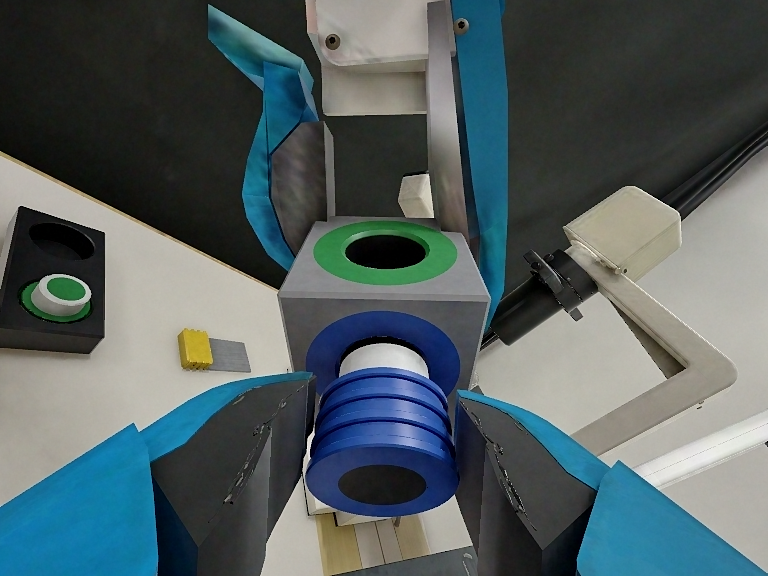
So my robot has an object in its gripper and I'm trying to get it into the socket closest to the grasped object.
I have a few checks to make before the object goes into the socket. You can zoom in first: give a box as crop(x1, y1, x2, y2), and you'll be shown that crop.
crop(200, 260, 500, 560)
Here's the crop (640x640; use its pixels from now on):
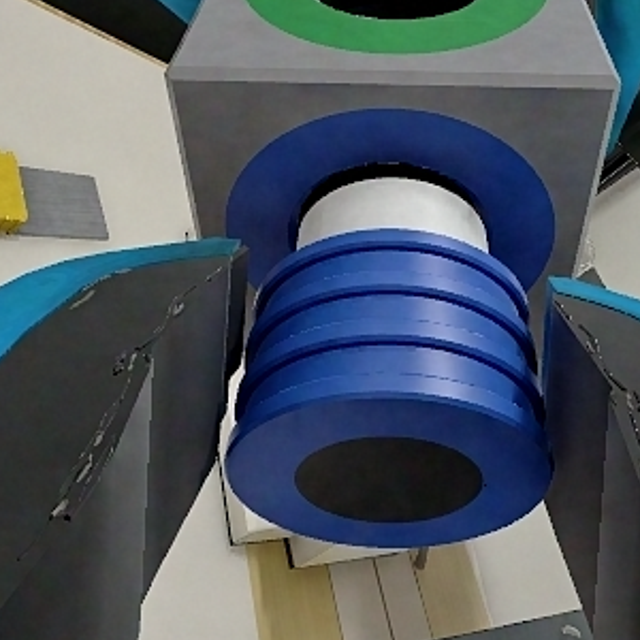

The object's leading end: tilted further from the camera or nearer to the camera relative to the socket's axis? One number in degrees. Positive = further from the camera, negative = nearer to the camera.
-3

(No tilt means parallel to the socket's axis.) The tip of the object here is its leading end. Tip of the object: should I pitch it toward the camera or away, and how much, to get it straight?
Away, 3°

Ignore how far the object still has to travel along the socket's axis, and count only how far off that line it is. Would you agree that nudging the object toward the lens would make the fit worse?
Yes

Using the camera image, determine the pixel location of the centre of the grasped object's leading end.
[392, 240]

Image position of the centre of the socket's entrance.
[389, 238]

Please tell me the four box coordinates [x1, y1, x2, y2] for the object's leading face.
[299, 173, 485, 297]

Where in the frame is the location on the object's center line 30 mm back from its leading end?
[389, 413]

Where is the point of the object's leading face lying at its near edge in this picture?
[394, 173]

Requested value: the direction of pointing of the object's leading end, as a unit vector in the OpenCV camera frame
[0.01, -0.59, 0.81]

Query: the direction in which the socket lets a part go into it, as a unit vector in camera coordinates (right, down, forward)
[0.02, -0.55, 0.84]

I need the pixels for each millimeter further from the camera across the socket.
4.0

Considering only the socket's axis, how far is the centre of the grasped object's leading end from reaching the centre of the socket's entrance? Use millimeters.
2.7 mm

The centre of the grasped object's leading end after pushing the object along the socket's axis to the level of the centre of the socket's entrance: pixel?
[392, 228]
